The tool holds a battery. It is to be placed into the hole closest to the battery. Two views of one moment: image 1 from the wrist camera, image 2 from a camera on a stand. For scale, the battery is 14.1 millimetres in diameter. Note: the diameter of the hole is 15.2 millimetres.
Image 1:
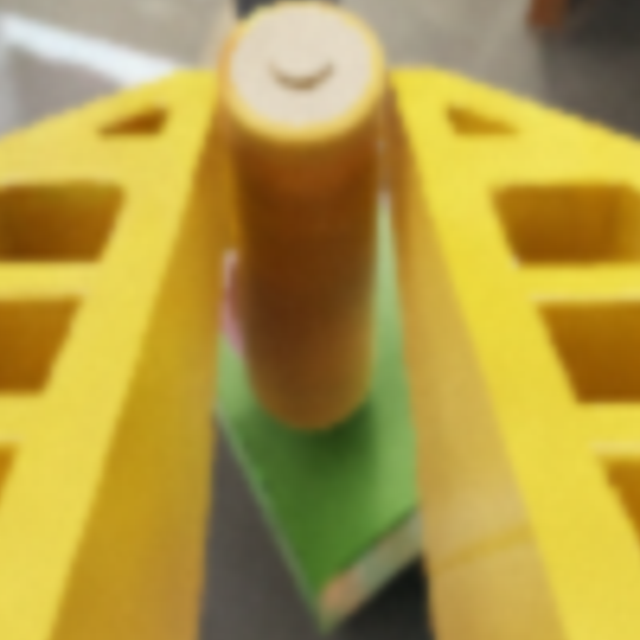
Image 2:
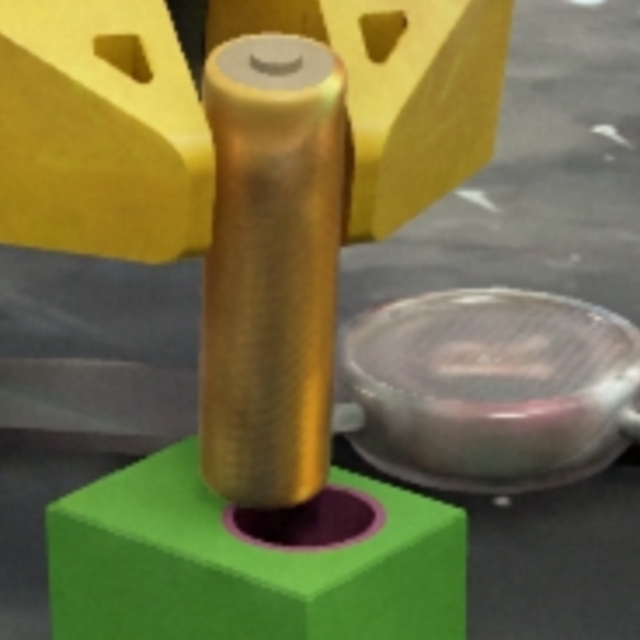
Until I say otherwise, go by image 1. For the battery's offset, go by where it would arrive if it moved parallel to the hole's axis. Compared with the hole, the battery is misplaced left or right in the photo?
Right
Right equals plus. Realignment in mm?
-1.2 mm
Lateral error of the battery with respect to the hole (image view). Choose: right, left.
Right
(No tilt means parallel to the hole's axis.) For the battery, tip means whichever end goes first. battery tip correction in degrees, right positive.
2
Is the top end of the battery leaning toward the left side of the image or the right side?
Right side
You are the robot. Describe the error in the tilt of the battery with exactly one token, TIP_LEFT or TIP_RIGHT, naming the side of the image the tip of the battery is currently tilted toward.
TIP_LEFT
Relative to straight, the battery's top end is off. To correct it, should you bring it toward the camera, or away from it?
toward
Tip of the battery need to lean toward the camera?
No
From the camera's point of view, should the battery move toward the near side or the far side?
Toward the far side.
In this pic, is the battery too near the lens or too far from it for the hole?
Too near
